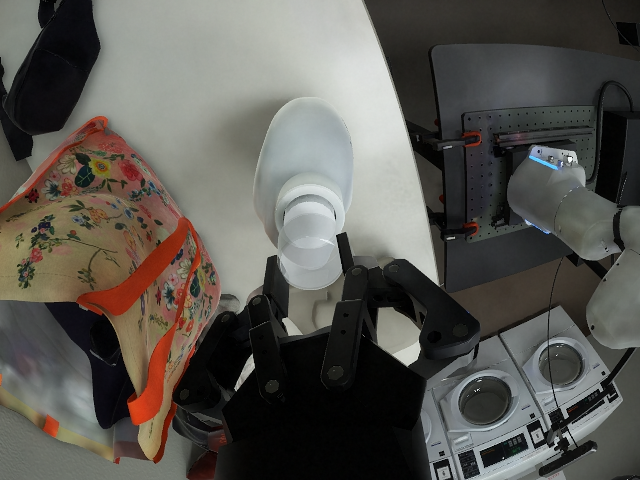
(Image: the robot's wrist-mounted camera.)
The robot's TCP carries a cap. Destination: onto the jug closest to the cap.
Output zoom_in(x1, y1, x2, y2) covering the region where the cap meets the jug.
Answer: zoom_in(270, 140, 400, 270)
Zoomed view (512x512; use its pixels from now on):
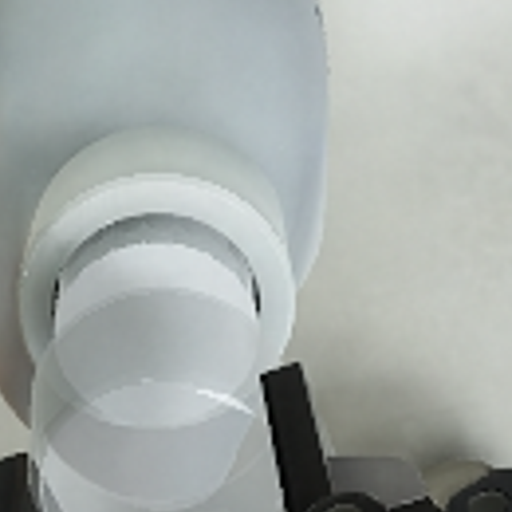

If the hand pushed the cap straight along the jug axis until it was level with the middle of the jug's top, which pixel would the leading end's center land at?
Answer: (156, 337)

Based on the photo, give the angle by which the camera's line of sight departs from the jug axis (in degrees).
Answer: 28

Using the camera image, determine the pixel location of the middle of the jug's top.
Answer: (156, 338)

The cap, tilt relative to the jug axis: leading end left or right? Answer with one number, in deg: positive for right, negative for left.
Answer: 0

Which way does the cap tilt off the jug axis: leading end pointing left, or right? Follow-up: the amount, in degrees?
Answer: 0°

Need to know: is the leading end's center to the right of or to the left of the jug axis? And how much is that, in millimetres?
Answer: 0.1 mm right

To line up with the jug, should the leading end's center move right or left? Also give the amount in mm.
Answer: 0.1 mm left

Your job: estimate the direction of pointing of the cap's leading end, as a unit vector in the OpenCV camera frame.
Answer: [-0.05, -0.55, 0.83]

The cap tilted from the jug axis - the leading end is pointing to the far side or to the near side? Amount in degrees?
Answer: 3° to the near side

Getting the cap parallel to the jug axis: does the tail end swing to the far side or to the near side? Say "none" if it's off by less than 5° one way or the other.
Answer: none

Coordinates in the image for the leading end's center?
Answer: (159, 400)

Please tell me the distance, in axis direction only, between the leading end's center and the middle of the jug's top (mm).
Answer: 23.7

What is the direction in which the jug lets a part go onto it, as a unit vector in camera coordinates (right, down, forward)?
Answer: [-0.05, -0.51, 0.86]
